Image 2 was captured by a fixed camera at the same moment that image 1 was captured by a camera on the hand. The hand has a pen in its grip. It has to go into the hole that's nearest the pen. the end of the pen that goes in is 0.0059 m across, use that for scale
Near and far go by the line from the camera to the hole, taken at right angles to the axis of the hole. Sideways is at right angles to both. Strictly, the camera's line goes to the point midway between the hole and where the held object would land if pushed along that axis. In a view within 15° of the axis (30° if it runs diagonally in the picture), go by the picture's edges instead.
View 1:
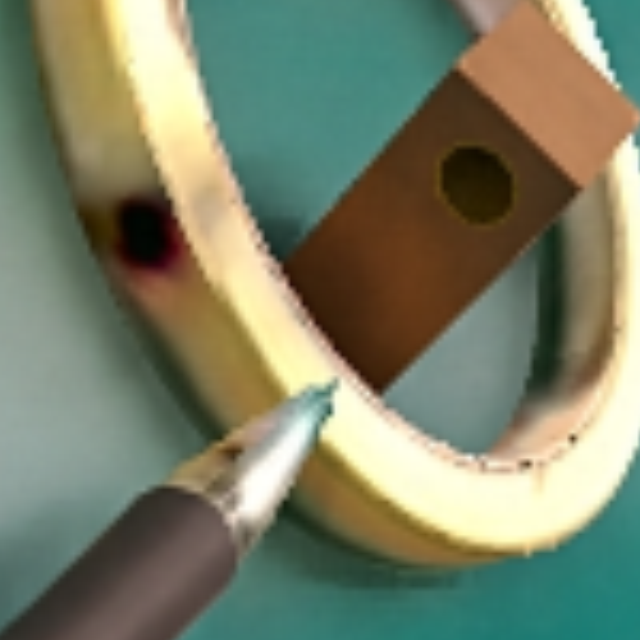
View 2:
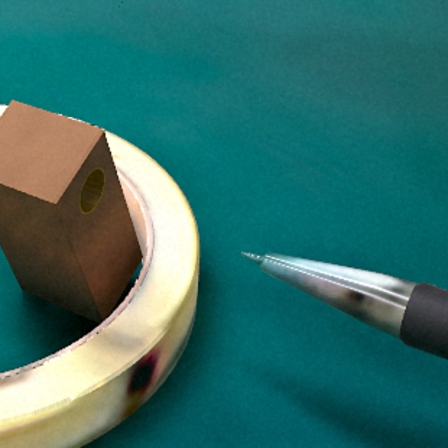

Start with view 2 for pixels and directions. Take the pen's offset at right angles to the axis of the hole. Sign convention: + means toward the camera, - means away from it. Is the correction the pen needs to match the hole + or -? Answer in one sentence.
The correction is +.
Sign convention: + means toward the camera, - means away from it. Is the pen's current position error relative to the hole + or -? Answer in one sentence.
The error is -.
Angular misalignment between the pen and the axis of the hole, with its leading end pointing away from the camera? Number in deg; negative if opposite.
1
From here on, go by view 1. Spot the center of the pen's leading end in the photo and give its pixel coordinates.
[336, 381]
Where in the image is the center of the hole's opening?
[476, 184]
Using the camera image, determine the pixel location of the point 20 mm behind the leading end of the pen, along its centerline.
[225, 498]
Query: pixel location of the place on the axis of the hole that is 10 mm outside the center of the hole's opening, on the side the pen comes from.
[433, 228]
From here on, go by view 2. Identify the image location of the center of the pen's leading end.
[242, 253]
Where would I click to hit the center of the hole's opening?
[92, 190]
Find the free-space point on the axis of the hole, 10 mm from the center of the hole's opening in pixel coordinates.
[146, 210]
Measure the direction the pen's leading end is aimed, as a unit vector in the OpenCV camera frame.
[-0.82, -0.25, 0.51]
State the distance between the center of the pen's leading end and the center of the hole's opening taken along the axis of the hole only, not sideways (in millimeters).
24.3
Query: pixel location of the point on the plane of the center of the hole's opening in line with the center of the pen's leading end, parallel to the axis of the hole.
[110, 205]
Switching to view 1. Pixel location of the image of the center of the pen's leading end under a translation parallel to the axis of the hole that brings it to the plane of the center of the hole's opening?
[448, 263]
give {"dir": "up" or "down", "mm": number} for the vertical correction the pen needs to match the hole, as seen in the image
{"dir": "up", "mm": 3.0}
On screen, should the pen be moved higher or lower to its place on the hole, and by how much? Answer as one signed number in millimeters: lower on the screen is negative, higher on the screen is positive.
+3.0 mm
